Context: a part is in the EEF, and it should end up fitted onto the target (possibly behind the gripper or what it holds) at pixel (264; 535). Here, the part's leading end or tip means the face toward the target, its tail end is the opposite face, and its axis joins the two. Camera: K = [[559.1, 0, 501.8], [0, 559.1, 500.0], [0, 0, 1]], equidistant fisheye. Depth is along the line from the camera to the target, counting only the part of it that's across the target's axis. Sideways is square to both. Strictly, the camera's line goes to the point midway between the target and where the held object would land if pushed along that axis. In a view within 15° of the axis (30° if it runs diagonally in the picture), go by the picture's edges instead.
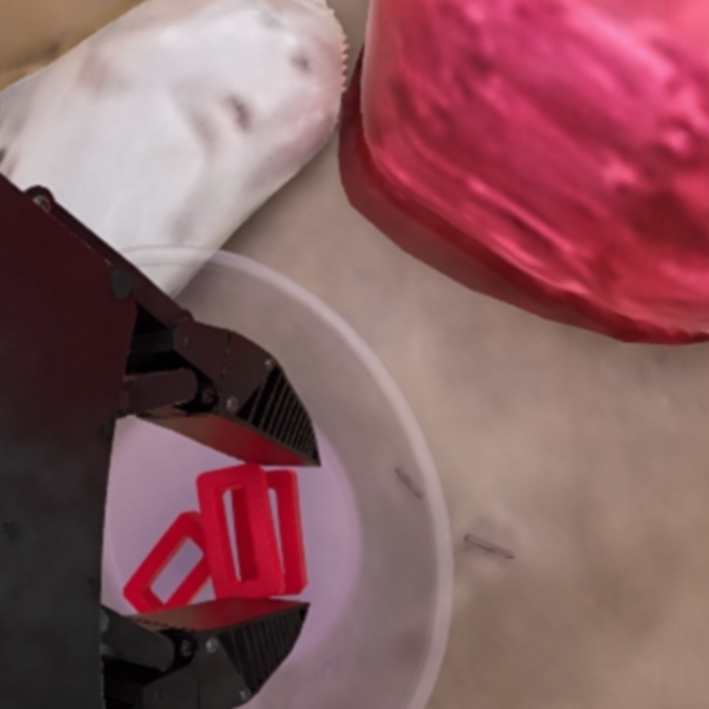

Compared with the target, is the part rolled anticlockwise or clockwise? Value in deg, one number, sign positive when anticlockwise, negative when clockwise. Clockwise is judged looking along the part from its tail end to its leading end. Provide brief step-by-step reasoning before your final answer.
Across its leading end, its midline runs from x=234, y=471 to x=256, y=598
Matched to the target, that would run from x=241, y=470 to x=249, y=598
So it's rolled about 7° anticlockwise
Answer: 7
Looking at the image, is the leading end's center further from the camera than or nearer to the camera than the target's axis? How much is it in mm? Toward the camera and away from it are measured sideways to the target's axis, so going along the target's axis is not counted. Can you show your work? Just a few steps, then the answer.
Leading end at x=244, y=534, target at x=264, y=535
Gap along the axis ≈ 3.6 mm
Pushed straight on, it lands at x=247, y=533
Its miss has a component of 15.5 px further from the camera
Scale that way ≈ 2.56 px/mm
Offset = 15.5 / 2.56 = 6.1 mm
Answer: 6.1 mm further
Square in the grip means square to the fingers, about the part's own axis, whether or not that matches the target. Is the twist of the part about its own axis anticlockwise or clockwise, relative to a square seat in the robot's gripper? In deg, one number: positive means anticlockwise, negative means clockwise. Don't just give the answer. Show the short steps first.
Across its leading end, its midline runs from x=234, y=471 to x=256, y=598
Square in the fingers, that would run from x=250, y=470 to x=240, y=598
So it's rolled about 15° anticlockwise
Answer: 15
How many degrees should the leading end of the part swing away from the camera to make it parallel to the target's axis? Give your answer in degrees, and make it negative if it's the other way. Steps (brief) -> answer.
Leading end at x=244, y=534
10 mm back along its center line: x=236, y=533
If it were straight, that would be at x=235, y=538
The difference has a component of 2.0 px nearer to the camera
At about 2.68 px/mm, that's 2.0 / 2.68 = 0.7 mm
Its tail end leans asin(0.7 / 10) = 4° that way, so its leading end points further from the camera
Answer: -4
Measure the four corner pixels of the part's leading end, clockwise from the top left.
x=204, y=477, x=265, y=464, x=287, y=592, x=226, y=603
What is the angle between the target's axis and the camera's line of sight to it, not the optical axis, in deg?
17
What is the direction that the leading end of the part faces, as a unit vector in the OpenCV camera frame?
[-0.17, 0.08, 0.98]
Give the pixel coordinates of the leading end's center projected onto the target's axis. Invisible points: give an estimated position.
x=262, y=536
